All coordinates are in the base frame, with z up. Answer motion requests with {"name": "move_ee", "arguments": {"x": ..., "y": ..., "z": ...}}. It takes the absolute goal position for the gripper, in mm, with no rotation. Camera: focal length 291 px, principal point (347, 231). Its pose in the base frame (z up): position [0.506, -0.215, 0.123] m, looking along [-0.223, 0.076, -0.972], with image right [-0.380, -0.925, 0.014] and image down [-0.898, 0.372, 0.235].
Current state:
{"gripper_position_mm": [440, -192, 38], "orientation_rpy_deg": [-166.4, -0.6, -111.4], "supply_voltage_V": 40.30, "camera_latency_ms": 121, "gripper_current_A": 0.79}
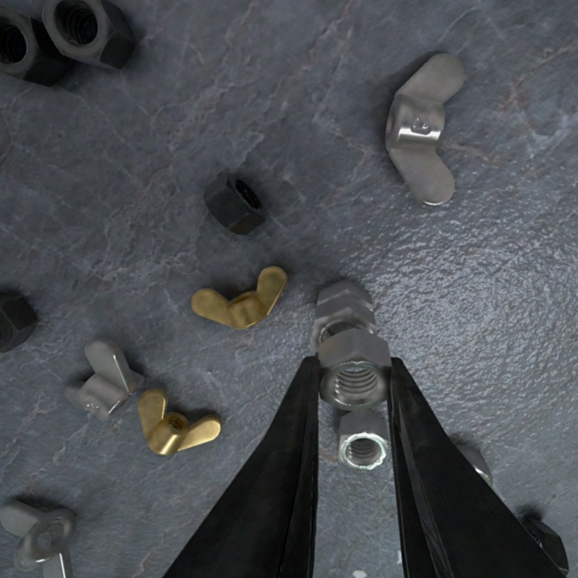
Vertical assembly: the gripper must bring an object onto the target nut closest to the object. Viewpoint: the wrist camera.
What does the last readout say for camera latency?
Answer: 121 ms

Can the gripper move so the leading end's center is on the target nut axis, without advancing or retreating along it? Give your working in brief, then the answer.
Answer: Now at [440, -192, 38]
Move by [3, 3, 0]
x: 440 + 3 = 443
y: -192 + 3 = -189
z: 38 + 0 = 38
=> {"name": "move_ee", "arguments": {"x": 443, "y": -189, "z": 38}}

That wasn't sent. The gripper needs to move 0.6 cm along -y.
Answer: {"name": "move_ee", "arguments": {"x": 440, "y": -198, "z": 38}}
